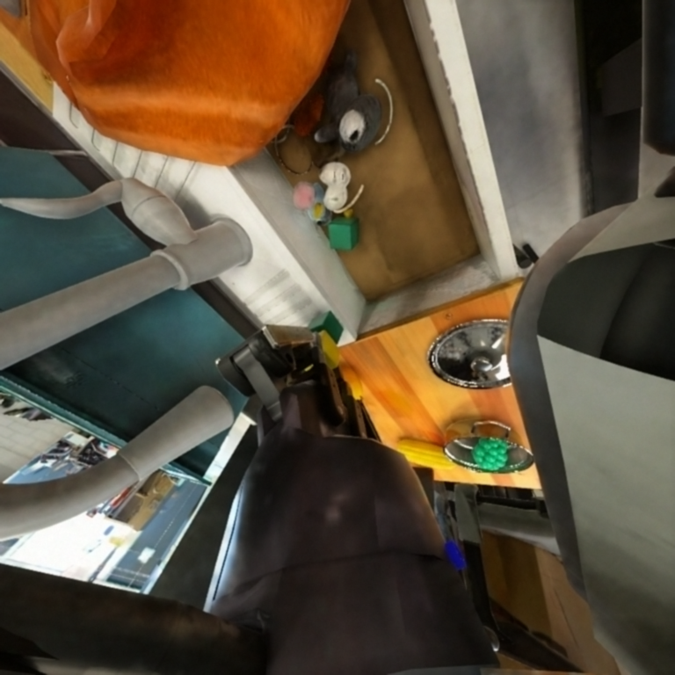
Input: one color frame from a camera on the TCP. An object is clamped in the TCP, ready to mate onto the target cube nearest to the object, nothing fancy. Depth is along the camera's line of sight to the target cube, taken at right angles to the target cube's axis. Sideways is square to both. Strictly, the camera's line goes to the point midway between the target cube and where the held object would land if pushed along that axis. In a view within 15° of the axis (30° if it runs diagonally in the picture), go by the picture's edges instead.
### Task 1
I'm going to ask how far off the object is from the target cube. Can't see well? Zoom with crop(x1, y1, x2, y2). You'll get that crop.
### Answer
crop(280, 290, 380, 390)
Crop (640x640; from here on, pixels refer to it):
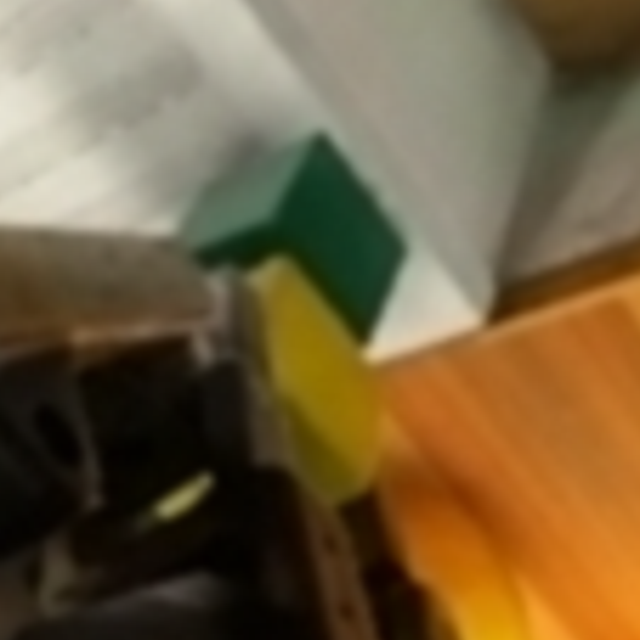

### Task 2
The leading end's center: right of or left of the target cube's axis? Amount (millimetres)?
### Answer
5 mm right

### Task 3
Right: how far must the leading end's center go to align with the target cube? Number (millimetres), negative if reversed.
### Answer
-5

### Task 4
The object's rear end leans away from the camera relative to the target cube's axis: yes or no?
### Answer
No

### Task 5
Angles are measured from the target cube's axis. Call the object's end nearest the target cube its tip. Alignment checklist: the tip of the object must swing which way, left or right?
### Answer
right

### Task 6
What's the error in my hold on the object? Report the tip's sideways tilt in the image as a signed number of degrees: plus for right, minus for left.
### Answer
-6.8°

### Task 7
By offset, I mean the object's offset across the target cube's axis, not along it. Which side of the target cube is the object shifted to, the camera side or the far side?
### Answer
The camera side, 3 mm.

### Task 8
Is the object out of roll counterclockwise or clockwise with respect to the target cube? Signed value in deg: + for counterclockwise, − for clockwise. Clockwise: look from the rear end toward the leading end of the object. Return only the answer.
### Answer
1.1

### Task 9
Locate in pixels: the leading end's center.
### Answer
(264, 357)

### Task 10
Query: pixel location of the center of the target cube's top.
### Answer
(255, 314)

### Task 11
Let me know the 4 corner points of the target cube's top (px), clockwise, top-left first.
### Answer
(140, 275), (271, 223), (371, 354), (241, 395)

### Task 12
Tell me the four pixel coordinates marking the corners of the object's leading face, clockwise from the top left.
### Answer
(137, 331), (287, 248), (391, 382), (243, 455)

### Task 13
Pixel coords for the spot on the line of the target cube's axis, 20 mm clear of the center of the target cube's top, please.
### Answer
(211, 394)

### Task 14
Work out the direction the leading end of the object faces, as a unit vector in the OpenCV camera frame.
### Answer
[0.08, -0.52, 0.85]

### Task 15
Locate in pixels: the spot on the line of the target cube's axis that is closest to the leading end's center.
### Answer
(232, 356)

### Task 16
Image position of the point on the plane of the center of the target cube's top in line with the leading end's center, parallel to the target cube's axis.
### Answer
(286, 314)
